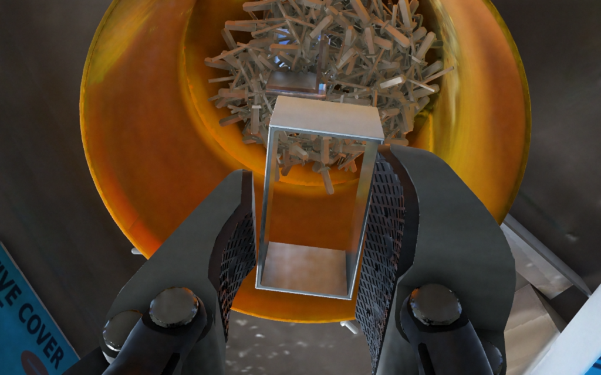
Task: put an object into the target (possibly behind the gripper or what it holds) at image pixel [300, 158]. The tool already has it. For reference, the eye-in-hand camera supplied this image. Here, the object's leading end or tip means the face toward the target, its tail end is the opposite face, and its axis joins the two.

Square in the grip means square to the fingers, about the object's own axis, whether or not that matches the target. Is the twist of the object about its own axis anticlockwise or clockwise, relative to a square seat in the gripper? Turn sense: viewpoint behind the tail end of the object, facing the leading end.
Clockwise
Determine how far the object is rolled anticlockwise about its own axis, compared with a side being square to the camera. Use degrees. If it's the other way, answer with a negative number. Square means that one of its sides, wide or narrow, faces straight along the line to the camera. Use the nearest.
-4
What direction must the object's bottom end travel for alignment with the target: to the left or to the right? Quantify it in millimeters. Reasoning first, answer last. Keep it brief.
Leading end at (316, 181), target at (300, 158)
Gap along the axis ≈ 1.2 mm
Pushed straight in, it lands at (316, 179)
Its miss has a component of 17.9 px to the right
Scale that way ≈ 3.7 px/mm
Offset = 17.9 / 3.7 = 4.8 mm
Answer: 4.8 mm left
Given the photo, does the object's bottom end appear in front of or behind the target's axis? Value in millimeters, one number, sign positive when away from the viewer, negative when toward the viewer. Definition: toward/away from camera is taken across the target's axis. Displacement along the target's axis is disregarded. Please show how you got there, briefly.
Leading end at (316, 181), target at (300, 158)
Gap along the axis ≈ 1.2 mm
Pushed straight in, it lands at (316, 179)
Its miss has a component of 18.6 px away from the viewer
Scale that way ≈ 3.3 px/mm
Offset = 18.6 / 3.3 = 5.6 mm
Answer: +5.6
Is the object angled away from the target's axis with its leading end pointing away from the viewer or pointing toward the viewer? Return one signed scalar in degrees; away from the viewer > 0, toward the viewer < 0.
+1
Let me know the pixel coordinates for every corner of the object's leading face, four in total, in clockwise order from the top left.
(277, 95), (377, 107), (349, 254), (264, 244)
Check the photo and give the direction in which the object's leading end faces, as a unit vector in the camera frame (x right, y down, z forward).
[0.05, -0.47, 0.88]
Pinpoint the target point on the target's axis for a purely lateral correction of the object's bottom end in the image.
(300, 160)
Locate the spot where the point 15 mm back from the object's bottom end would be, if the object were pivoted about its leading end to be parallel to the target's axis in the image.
(314, 210)
